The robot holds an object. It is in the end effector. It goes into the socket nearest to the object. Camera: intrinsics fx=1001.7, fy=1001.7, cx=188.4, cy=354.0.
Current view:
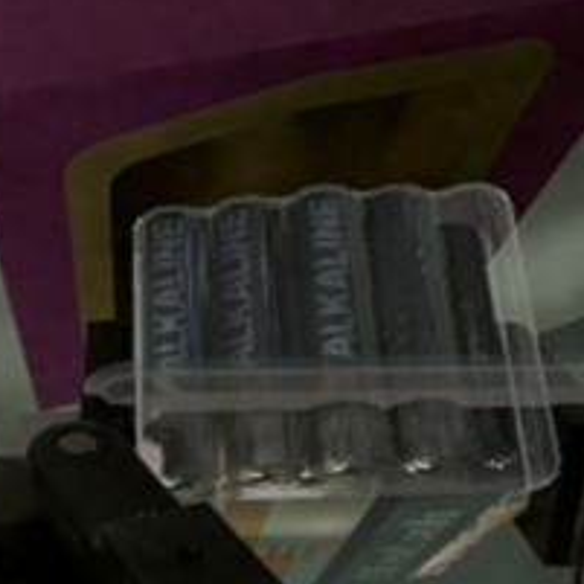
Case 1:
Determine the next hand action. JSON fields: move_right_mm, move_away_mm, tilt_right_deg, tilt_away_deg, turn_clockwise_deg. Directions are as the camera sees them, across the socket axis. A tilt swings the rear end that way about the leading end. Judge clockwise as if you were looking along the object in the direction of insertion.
{"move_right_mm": 0.2, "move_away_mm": 0.9, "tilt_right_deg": 11, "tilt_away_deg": 6, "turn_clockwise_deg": 1}

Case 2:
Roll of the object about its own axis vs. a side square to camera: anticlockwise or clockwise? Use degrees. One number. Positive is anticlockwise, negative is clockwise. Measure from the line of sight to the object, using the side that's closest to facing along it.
-9.5

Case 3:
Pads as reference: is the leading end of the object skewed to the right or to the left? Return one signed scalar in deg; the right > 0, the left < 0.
0.0

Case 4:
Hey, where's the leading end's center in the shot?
(298, 288)

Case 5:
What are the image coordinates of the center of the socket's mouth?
(280, 227)

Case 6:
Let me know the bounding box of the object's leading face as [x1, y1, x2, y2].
[134, 179, 499, 366]

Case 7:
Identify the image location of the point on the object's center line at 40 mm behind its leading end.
(317, 520)

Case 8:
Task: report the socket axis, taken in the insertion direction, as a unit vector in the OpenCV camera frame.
[-0.24, -0.91, 0.34]

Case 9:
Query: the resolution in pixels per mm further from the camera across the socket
2.5

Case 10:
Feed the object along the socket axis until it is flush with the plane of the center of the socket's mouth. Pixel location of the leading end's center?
(278, 225)

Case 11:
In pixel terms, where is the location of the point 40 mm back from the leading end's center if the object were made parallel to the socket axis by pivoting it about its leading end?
(368, 516)
